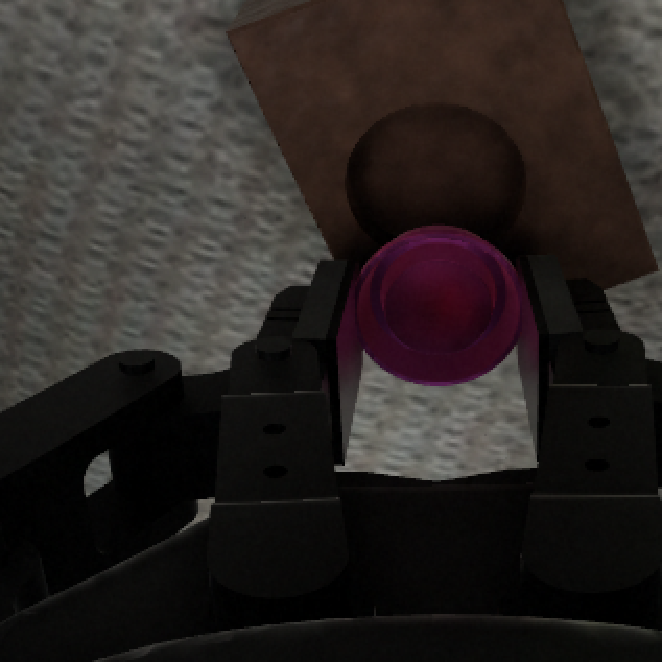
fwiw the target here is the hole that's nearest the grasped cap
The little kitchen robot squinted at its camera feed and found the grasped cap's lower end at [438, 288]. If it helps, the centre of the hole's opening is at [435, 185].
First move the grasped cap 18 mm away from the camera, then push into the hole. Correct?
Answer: Not yet. That move goes the wrong way. Tilt the grasped cap's rear end 9° away from the camera, pivoting on its leading end. Shift the grasped cap 18 mm toward the camera. Then slide it straight in.
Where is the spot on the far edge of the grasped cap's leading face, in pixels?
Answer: [436, 350]
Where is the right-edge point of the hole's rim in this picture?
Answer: [526, 186]
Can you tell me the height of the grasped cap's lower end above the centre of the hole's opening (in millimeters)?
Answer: 7 mm
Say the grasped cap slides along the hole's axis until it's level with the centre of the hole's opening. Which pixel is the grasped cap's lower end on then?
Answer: [438, 268]
